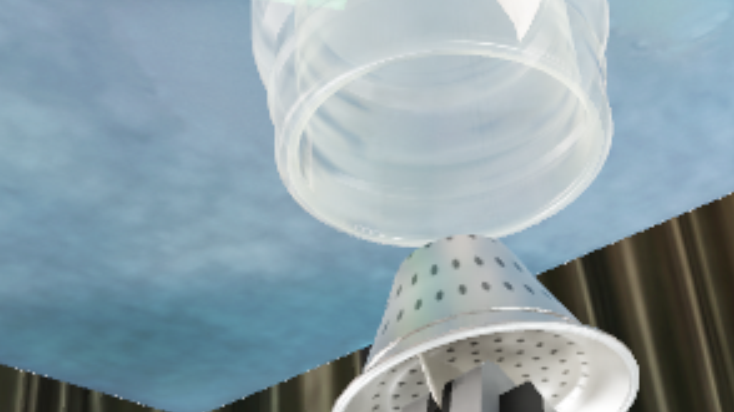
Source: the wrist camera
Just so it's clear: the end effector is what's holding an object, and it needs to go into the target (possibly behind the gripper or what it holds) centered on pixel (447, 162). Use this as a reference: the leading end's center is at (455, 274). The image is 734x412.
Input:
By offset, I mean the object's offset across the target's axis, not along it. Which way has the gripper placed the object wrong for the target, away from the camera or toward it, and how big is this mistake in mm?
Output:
Away from the camera, 7.4 mm.
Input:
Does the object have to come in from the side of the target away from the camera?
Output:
Yes
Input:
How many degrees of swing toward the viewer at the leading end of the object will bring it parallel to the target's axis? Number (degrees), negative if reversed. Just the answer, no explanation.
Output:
8
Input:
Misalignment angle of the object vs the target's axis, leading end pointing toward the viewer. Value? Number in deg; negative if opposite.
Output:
-8
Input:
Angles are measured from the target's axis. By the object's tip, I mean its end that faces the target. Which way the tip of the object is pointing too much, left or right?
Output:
It points too much to the left.
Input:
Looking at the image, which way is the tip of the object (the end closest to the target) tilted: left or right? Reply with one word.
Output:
left
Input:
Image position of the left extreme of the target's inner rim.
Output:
(299, 178)
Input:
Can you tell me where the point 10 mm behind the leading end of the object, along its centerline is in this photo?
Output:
(466, 323)
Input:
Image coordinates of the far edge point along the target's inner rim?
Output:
(456, 239)
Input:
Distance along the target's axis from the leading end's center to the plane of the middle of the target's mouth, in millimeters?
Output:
17.2 mm
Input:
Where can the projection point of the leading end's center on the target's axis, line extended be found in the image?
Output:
(458, 250)
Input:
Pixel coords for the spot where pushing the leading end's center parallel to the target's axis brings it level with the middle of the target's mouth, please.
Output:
(445, 188)
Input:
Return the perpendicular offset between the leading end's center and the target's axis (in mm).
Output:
7.4
